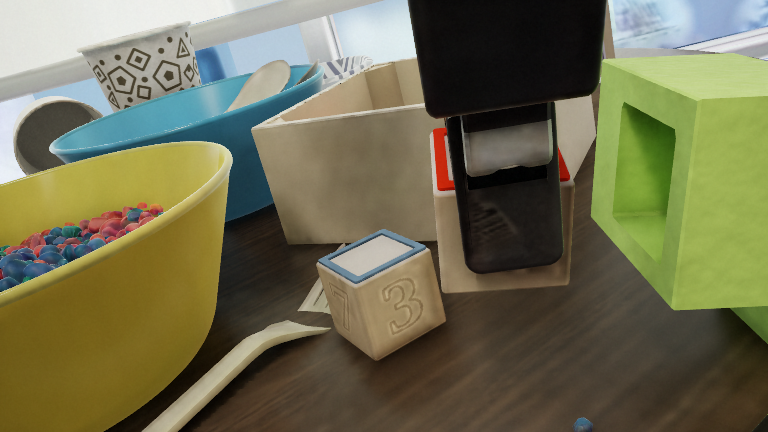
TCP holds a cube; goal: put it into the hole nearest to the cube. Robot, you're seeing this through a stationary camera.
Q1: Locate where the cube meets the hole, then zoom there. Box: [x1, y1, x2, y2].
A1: [400, 50, 730, 380]
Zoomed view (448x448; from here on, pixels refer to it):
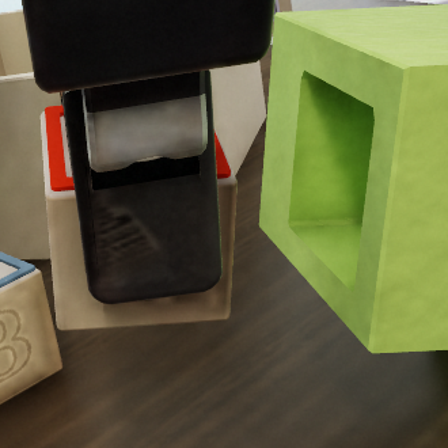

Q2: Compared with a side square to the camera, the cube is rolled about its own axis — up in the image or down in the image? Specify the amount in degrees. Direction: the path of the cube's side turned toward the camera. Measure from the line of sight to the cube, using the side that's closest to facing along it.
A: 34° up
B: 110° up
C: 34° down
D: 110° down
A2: C

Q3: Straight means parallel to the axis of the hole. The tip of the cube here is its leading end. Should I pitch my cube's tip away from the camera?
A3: Yes.

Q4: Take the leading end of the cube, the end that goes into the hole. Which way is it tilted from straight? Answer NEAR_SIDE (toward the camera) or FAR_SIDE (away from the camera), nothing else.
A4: NEAR_SIDE

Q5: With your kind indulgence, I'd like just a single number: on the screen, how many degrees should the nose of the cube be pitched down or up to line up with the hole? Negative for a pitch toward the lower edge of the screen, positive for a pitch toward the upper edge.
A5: -2°

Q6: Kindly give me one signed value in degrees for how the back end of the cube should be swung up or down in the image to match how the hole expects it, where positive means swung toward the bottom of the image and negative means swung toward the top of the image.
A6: -2°

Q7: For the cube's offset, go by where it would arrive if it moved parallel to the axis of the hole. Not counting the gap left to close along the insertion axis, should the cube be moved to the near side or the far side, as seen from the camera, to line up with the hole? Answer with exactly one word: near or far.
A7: near

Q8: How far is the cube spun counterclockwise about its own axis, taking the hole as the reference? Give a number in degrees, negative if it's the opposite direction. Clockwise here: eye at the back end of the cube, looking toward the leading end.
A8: -13
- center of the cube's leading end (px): x=217, y=203
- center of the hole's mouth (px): x=326, y=175
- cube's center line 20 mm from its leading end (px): x=104, y=212
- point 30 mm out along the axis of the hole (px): x=156, y=183
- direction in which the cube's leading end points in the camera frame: [0.99, -0.08, -0.09]
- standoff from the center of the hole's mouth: 18.7 mm
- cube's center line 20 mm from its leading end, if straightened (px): x=105, y=209
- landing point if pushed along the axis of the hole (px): x=321, y=198
